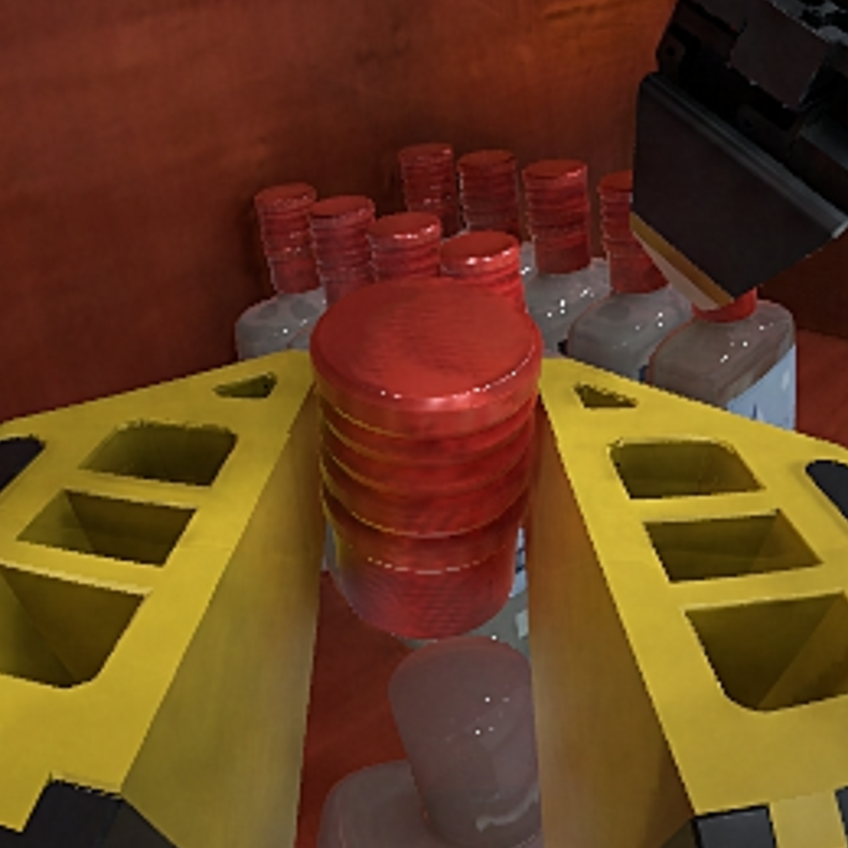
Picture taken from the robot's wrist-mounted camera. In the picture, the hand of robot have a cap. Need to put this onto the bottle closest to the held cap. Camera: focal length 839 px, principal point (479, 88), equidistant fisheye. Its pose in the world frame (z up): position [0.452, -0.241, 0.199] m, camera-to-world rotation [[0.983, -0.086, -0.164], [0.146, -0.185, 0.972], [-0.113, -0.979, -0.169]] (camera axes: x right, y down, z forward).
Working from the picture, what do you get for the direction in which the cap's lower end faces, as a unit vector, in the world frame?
[-0.16, 0.11, -0.98]

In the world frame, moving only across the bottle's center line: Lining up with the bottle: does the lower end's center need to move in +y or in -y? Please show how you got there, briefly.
Move right ≈ 1.2 mm, along [0.95, 0.32, 0.00]
Move away from the camera ≈ -4.5 mm, along [-0.32, 0.95, 0.00]
y: 1.2 × 0.32 + -4.5 × 0.95 = -3.9 mm
=> -y

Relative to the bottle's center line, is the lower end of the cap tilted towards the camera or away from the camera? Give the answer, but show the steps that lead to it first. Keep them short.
Lower end at (426, 575)
30 mm back along its center line: (426, 384)
If it were straight, that would be at (385, 364)
The difference has a component of 21.6 px towards the camera
At about 4.65 px/mm, that's 21.6 / 4.65 = 4.6 mm
Its tail end leans asin(4.6 / 30) = 9° that way, so its lower end points away from the camera
=> Away

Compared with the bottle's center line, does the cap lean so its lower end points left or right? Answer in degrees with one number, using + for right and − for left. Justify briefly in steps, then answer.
Lower end at (426, 575)
30 mm back along its center line: (426, 384)
If it were straight, that would be at (385, 364)
The difference has a component of 35.5 px right
At about 9.89 px/mm, that's 35.5 / 9.89 = 3.6 mm
Its tail end leans asin(3.6 / 30) = 7° that way, so its lower end points left
=> -7

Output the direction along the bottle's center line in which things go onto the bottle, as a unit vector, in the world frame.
[0.00, 0.00, -1.00]

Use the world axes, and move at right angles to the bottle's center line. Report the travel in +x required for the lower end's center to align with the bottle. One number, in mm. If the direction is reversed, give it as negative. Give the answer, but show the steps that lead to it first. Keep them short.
Move right ≈ 1.2 mm, along [0.95, 0.32, 0.00]
Move away from the camera ≈ -4.5 mm, along [-0.32, 0.95, 0.00]
x: 1.2 × 0.95 + -4.5 × -0.32 = 2.6 mm
=> 2.6

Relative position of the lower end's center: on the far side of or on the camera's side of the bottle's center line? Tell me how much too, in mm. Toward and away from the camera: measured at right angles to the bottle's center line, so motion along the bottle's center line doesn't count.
4.5 mm to the far side

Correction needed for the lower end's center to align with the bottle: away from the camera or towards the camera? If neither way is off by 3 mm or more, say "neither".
Towards

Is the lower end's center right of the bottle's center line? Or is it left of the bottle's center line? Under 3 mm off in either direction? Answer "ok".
ok

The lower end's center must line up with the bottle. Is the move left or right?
Right
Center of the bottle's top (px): (460, 685)
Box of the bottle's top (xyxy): [388, 635, 533, 739]
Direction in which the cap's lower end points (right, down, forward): [-0.03, 0.95, 0.30]
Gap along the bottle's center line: 16.8 mm
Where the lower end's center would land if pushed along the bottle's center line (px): (445, 662)
